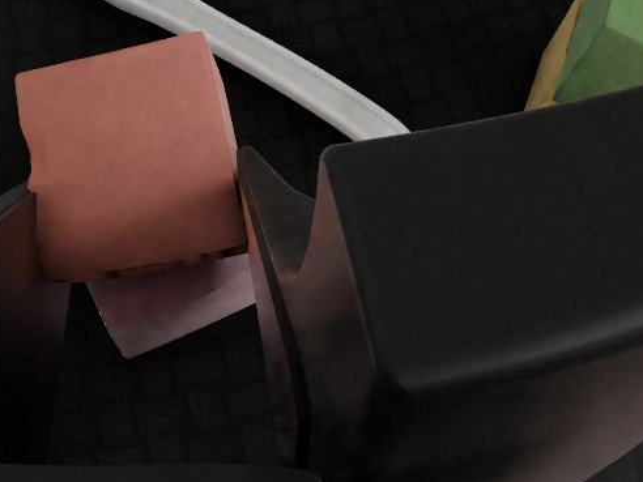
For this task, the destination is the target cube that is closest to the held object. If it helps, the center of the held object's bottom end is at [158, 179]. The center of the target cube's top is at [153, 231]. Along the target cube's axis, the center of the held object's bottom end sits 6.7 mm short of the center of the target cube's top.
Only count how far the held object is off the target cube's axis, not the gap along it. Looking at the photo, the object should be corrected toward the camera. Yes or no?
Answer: Yes
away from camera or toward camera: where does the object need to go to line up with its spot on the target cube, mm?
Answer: toward camera, 8 mm
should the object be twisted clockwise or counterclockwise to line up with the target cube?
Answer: counterclockwise
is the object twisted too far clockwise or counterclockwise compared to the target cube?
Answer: clockwise
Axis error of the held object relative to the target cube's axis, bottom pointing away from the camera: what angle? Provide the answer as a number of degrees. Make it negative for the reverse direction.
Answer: 12.2
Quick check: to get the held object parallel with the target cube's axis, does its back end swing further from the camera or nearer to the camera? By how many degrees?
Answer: 12.2 deg further
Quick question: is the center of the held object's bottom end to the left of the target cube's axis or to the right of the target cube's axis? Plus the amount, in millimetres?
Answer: 4 mm right
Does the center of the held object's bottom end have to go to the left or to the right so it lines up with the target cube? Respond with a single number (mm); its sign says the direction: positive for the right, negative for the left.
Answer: -4
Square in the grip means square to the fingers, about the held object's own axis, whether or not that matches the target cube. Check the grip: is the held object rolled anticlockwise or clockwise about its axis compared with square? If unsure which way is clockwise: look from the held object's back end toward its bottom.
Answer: anticlockwise
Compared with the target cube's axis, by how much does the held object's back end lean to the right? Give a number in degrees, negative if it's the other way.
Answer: -9.3
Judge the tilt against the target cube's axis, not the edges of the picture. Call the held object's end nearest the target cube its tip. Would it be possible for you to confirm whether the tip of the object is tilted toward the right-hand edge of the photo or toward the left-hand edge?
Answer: It is tilted toward the right-hand edge.
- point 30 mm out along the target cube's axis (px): [137, 179]
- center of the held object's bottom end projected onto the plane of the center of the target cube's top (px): [160, 191]
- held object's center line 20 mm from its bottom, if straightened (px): [149, 139]
